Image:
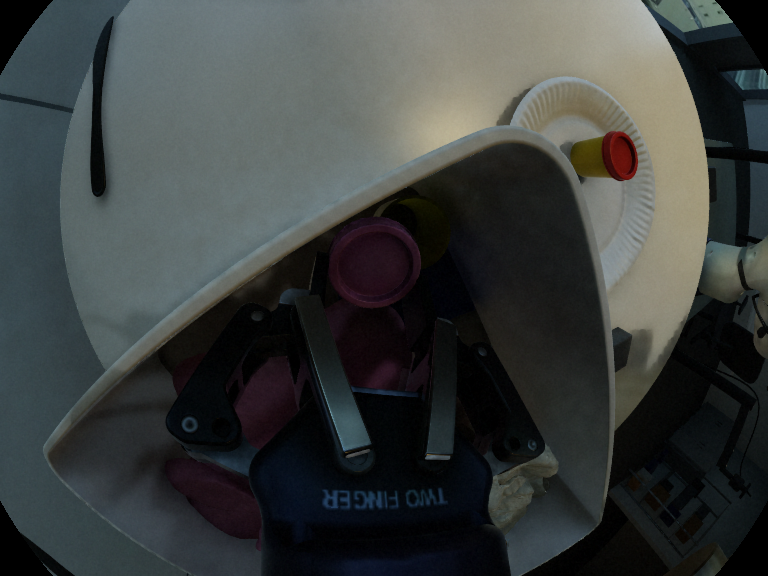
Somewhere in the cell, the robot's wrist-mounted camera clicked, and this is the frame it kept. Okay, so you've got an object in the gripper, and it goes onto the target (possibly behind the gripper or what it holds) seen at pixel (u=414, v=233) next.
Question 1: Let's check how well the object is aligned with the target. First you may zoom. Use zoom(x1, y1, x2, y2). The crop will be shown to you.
zoom(210, 100, 500, 390)
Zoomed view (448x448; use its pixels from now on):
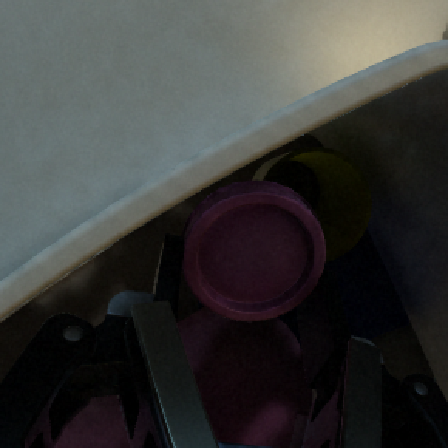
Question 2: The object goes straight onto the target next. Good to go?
Not yet. Swing the object's back end 12 degrees toward the top of the picture, pivoting on its leading end. Shift the object 26.1 mm to the right and 12.5 mm toward the top of the picture. Then slide it straight on.
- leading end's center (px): (252, 249)
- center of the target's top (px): (316, 206)
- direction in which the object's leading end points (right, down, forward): [-0.16, -0.48, 0.86]
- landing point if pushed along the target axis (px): (247, 240)
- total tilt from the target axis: 12 degrees
